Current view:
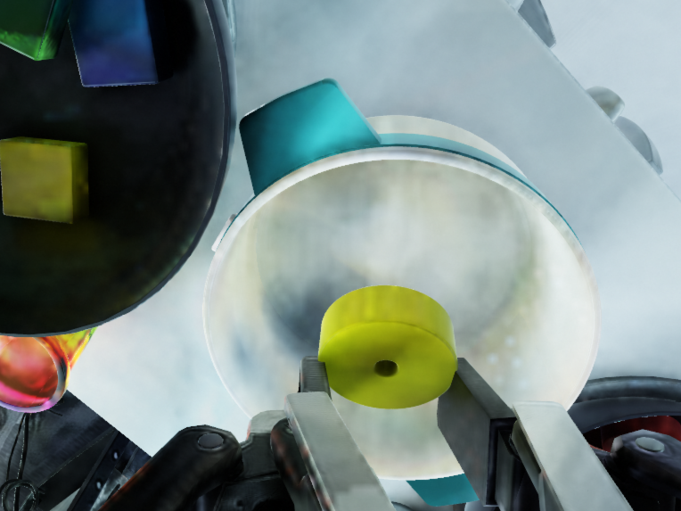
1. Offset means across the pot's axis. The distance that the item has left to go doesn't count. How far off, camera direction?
13.2 mm too close to the camera.
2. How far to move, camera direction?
13.2 mm away from the camera.
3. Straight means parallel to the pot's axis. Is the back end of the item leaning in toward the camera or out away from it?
away
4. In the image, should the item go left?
No
